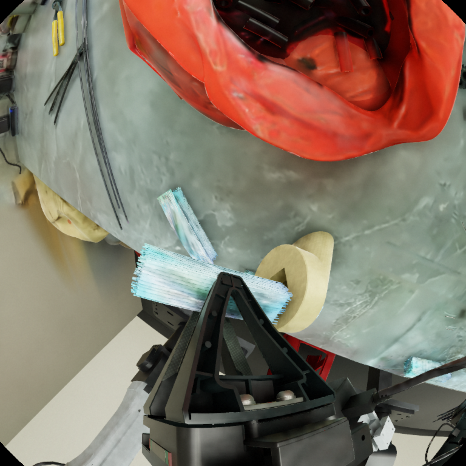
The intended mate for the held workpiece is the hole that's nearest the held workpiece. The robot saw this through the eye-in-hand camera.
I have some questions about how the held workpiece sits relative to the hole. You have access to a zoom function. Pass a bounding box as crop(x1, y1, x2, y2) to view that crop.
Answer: crop(150, 210, 330, 390)
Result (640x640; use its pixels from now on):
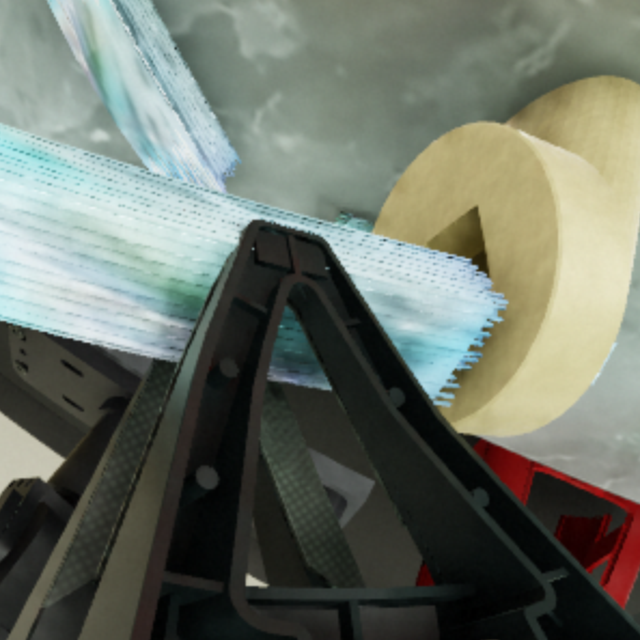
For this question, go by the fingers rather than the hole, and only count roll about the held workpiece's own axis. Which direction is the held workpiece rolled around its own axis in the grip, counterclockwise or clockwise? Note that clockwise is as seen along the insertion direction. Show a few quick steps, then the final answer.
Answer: Across its leading end, its midline runs from [433, 380] to [495, 284]
Square in the fingers, that would run from [426, 361] to [504, 303]
So it's rolled about 24° counterclockwise
Answer: counterclockwise
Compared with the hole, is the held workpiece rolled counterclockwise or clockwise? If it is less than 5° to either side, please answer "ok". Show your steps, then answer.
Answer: Across its leading end, its midline runs from [433, 380] to [495, 284]
Matched to the hole, that would run from [425, 357] to [505, 308]
So it's rolled about 29° counterclockwise
Answer: counterclockwise
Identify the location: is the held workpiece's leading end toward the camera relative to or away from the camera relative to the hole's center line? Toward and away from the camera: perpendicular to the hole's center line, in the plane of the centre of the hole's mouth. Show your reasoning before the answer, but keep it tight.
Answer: Leading end at [463, 334], hole at [443, 271]
Gap along the axis ≈ 1.3 mm
Pushed straight in, it lands at [468, 335]
Its miss has a component of 39.8 px toward the camera
Scale that way ≈ 2.98 px/mm
Offset = 39.8 / 2.98 = 13.4 mm
Answer: toward
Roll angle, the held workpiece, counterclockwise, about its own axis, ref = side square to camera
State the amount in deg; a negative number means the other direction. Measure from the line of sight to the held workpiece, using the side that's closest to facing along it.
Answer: -31
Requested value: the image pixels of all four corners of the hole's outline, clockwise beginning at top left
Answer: [401, 261], [477, 203], [492, 283], [409, 336]
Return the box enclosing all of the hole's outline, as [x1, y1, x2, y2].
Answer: [401, 203, 492, 336]
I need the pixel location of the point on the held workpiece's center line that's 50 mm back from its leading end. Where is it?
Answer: [235, 286]
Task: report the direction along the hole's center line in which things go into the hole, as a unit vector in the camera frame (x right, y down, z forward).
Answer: [0.87, 0.33, 0.38]
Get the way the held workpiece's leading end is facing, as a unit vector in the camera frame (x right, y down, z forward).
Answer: [0.87, 0.32, 0.38]
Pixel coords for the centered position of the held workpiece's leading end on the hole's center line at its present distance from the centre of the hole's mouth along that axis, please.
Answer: [438, 270]
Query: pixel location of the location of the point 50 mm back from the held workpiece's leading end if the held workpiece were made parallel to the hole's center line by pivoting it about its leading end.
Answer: [236, 283]
